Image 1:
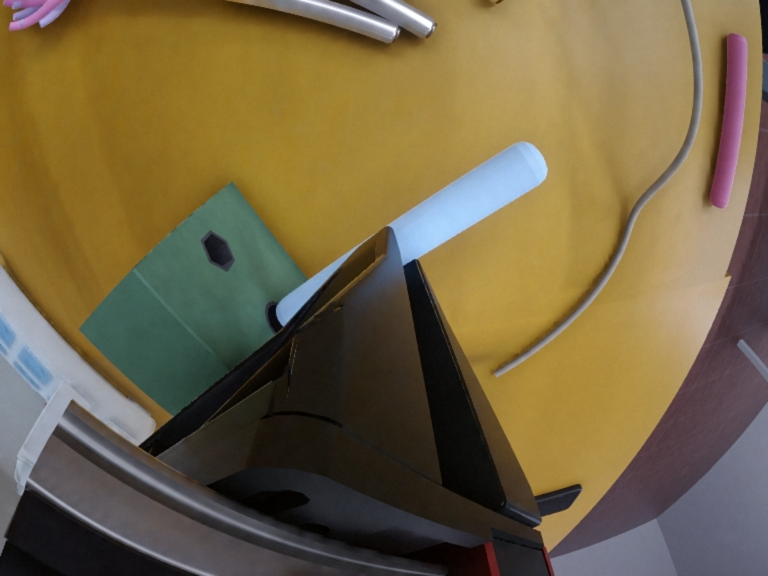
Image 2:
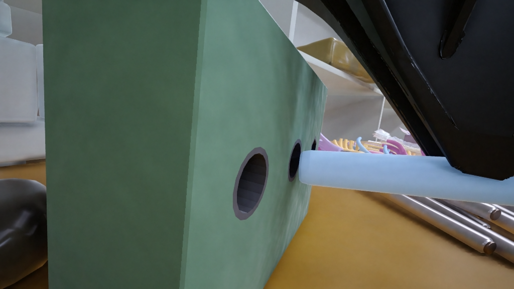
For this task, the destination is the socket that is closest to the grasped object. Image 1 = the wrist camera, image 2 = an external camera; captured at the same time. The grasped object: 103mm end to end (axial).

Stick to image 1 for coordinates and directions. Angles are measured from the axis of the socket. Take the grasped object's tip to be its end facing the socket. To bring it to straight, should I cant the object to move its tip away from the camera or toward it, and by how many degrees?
Tip toward the camera, 9°

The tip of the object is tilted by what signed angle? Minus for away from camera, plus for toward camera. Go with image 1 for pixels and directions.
-9°

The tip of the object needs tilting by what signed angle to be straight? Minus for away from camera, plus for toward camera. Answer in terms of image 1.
+9°

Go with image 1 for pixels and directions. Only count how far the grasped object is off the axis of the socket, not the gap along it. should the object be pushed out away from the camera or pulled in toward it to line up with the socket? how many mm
pulled in toward the camera, 1.9 mm

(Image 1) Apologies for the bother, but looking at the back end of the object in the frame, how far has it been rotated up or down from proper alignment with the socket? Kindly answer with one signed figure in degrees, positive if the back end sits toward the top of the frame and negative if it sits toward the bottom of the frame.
+4°

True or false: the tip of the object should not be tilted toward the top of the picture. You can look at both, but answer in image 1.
False

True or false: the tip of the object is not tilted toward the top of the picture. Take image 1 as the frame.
True
